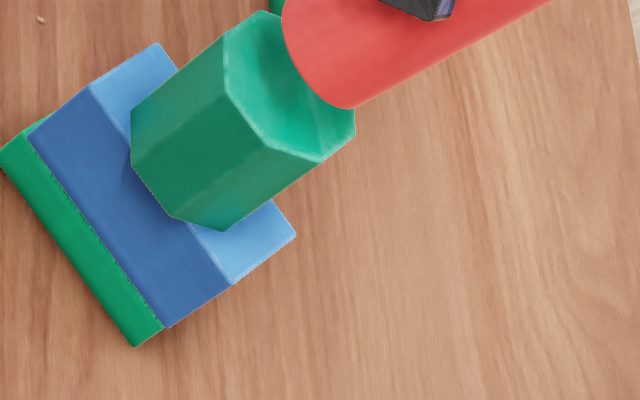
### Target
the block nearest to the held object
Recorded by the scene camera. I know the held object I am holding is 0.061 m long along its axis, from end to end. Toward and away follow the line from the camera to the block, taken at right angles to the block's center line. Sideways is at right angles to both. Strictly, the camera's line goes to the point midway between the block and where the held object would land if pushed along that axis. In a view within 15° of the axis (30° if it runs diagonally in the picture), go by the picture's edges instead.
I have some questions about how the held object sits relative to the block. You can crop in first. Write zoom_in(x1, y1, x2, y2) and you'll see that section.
zoom_in(100, 0, 440, 340)
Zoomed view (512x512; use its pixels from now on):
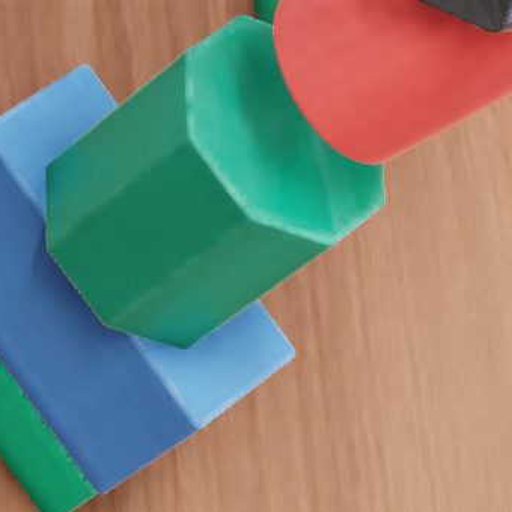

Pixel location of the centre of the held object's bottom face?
(337, 76)

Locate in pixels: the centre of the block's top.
(288, 126)

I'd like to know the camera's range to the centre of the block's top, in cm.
55.0 cm

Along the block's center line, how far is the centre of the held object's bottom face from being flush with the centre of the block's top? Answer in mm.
14.3 mm

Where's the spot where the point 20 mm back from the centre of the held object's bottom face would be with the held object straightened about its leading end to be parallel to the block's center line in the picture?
(418, 12)

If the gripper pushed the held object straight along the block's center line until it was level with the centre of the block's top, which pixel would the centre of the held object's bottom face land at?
(281, 119)

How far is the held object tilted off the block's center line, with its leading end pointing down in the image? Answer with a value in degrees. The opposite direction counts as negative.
-7

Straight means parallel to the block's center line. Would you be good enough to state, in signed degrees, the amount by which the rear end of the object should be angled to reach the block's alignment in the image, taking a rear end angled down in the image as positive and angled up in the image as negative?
-7°

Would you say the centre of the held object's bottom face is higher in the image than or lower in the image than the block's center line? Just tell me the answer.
higher

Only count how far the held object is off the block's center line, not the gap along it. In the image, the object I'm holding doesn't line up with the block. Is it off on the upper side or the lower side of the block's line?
upper

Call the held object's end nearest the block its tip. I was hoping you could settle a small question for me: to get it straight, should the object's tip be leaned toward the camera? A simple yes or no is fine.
No

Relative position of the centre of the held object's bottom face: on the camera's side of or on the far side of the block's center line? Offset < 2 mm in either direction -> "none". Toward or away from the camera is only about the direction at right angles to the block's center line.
none
